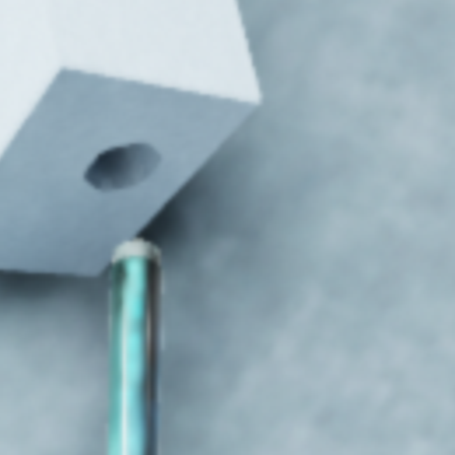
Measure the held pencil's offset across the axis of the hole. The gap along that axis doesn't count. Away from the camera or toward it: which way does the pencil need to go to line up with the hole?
toward

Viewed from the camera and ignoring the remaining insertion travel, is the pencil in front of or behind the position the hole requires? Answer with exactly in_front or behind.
behind

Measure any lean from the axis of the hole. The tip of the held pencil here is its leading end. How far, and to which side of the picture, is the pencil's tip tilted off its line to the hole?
15° to the right

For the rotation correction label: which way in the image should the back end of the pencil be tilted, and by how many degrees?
Right, 15°

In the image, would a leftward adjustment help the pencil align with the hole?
No

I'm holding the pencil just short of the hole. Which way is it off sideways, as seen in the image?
Left.

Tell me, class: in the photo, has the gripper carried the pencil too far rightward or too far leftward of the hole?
It has carried it too far leftward.
